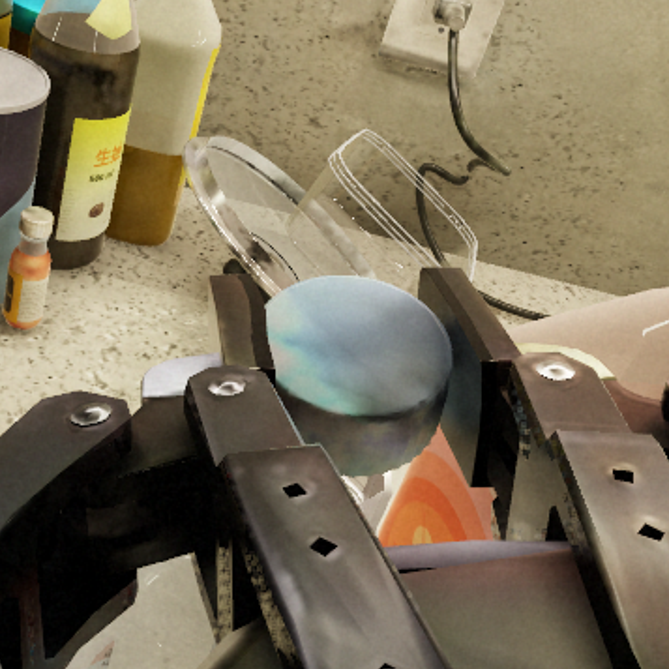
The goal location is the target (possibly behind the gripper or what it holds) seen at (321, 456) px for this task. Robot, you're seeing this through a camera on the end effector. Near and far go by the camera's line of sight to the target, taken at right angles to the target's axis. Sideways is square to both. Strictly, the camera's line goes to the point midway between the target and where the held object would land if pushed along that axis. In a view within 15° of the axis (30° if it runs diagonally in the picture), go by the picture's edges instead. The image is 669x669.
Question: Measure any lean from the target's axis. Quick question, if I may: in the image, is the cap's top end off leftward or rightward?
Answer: It is off 8° leftward.
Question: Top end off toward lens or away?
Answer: toward
